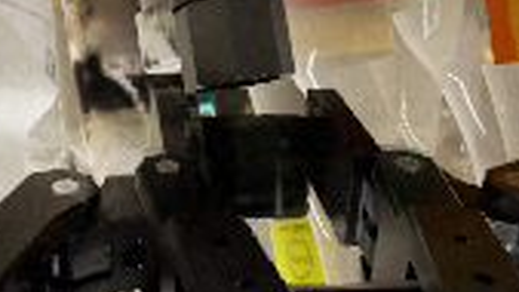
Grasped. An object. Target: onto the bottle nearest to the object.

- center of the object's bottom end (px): x=239, y=118
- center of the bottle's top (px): x=240, y=83
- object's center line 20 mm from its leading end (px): x=242, y=198
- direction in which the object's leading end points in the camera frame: [-0.02, -0.99, 0.11]
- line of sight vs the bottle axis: 85°
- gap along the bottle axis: 8.7 mm
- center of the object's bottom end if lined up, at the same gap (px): x=245, y=117
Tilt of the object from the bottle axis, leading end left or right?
right
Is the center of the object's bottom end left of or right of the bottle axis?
left
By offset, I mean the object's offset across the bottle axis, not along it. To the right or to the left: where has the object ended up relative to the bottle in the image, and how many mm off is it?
To the left, 1.5 mm
